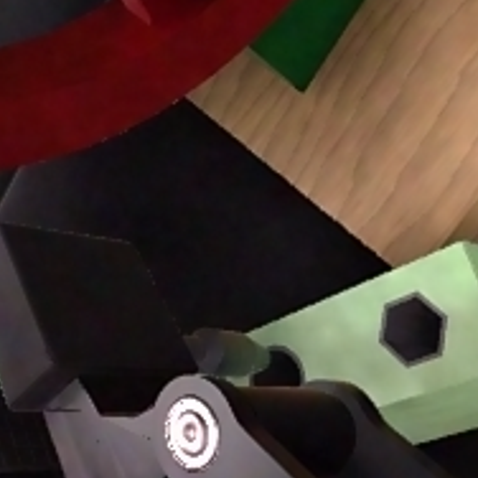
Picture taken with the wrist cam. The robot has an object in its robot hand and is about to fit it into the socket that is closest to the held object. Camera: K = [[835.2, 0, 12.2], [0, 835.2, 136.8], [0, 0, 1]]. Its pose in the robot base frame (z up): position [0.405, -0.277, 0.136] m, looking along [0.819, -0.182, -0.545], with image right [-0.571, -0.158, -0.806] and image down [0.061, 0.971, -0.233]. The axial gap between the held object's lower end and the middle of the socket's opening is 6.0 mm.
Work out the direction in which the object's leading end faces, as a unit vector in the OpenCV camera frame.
[0.80, 0.23, 0.55]
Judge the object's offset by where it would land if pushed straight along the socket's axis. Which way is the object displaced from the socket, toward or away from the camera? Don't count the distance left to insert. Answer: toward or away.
toward
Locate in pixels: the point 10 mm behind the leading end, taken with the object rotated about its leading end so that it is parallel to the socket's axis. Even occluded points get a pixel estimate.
(213, 351)
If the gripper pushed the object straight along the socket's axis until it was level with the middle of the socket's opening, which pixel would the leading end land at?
(289, 362)
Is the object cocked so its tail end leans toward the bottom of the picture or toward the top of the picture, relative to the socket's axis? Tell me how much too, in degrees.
0°
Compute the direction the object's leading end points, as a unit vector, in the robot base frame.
[0.01, -0.01, -1.00]
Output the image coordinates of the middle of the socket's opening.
(276, 379)
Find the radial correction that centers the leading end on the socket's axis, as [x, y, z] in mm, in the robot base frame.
[1.9, 2.8, 0.0]
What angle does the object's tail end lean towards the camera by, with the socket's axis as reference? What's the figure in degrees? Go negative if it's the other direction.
0
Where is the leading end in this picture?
(262, 358)
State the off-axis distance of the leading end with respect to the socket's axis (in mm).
3.4
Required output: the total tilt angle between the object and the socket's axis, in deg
0
